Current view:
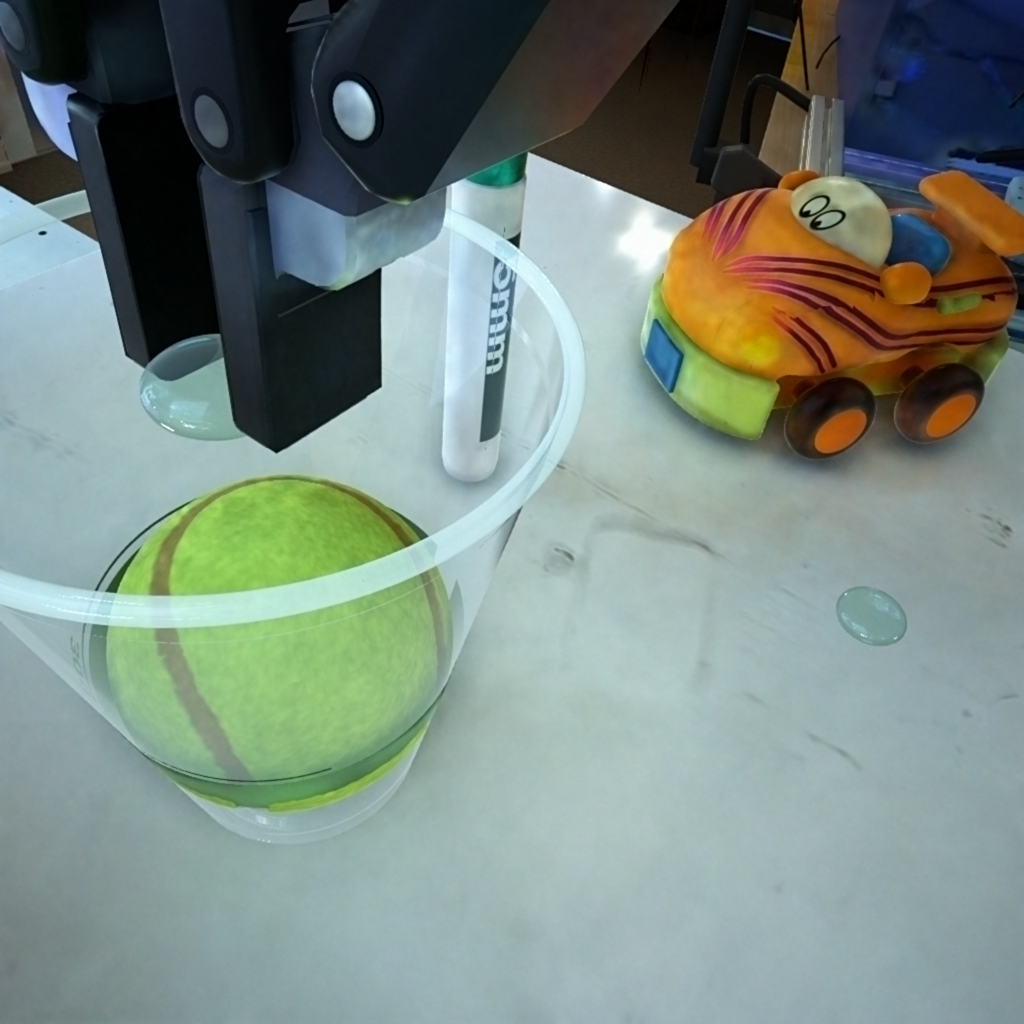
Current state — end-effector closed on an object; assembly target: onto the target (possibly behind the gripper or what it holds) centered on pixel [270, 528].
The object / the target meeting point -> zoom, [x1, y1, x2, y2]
[30, 280, 420, 670]
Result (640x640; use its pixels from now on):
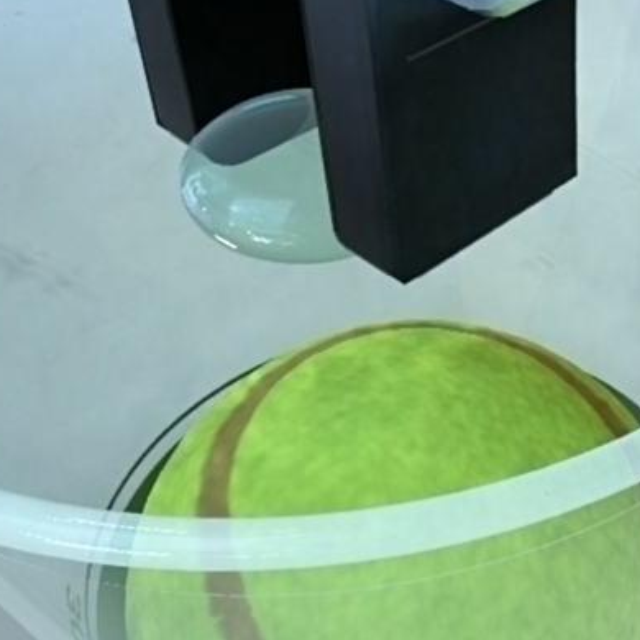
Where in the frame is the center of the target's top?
(394, 407)
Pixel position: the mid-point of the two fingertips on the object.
(370, 157)
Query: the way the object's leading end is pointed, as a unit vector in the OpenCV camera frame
[-0.11, 0.70, 0.70]
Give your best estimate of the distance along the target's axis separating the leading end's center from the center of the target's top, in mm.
28.9 mm
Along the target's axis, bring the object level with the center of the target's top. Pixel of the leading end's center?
(358, 423)
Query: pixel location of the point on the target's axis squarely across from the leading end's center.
(356, 187)
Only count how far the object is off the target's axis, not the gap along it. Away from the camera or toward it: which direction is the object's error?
Toward the camera.
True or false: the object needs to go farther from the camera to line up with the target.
True
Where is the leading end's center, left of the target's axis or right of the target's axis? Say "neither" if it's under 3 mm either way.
Left
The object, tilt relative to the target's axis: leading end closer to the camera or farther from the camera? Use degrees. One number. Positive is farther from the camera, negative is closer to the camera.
-1.1
